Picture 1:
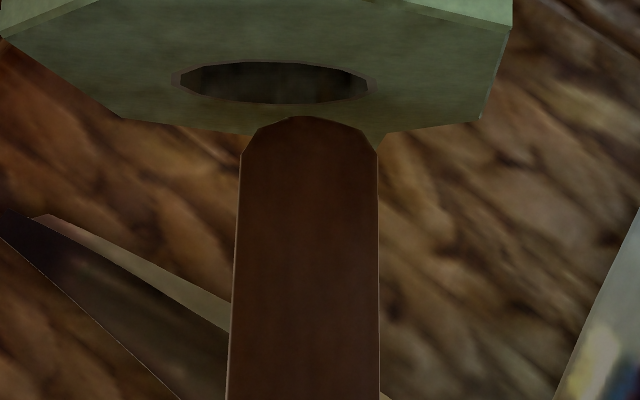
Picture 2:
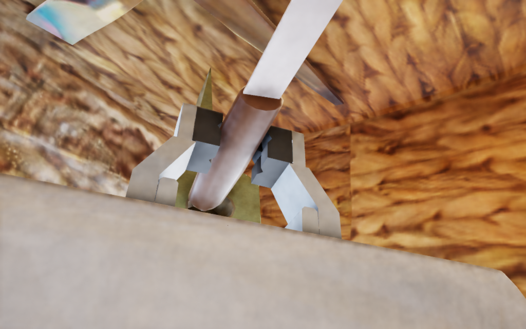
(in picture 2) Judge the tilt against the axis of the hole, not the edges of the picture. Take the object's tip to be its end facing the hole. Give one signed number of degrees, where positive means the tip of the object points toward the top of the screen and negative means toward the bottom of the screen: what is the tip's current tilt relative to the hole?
-4
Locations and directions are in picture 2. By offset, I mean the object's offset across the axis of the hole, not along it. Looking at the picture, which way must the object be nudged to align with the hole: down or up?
Down
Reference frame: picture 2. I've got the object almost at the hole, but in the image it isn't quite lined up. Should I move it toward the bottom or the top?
bottom
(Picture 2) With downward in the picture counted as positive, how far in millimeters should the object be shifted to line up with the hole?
+1 mm
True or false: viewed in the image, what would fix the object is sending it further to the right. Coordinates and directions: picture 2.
True
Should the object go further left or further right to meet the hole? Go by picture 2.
right
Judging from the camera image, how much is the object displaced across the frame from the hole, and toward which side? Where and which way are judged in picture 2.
5 mm toward the left
